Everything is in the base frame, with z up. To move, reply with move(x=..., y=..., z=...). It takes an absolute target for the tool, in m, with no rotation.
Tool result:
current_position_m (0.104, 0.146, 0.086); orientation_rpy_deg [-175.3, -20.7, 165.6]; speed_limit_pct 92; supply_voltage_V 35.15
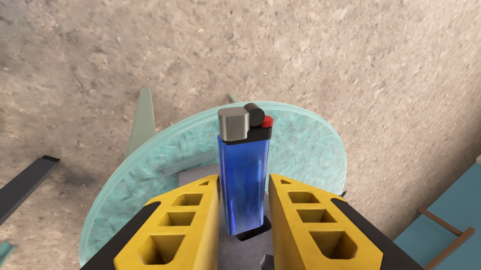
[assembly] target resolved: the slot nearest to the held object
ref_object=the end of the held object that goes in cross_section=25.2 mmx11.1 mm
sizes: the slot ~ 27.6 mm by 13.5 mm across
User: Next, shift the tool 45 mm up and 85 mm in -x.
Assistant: move(x=0.019, y=0.146, z=0.131)
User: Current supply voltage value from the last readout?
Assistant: 35.15 V
